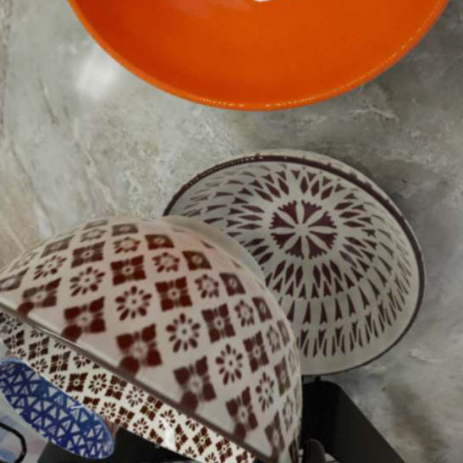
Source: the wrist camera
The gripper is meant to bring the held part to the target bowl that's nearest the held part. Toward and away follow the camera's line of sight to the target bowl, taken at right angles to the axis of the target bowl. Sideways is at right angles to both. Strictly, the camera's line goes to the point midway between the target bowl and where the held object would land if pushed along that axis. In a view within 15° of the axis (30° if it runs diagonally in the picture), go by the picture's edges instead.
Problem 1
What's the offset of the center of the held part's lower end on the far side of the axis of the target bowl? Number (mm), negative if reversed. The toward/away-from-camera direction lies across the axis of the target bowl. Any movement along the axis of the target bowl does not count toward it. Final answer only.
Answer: -6

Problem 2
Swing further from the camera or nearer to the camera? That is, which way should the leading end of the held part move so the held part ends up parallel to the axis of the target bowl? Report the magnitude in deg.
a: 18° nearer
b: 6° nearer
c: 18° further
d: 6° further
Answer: c

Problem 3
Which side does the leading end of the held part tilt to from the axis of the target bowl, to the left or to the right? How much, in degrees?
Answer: 3° right

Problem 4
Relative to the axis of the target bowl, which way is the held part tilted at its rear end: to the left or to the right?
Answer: Left
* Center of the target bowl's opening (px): (282, 288)
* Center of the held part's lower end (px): (203, 264)
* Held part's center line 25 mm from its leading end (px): (172, 318)
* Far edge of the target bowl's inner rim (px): (243, 360)
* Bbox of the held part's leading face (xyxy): [145, 214, 267, 305]
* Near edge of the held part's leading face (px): (212, 223)
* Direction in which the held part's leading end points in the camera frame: [0.35, -0.78, 0.53]
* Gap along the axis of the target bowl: 13 mm
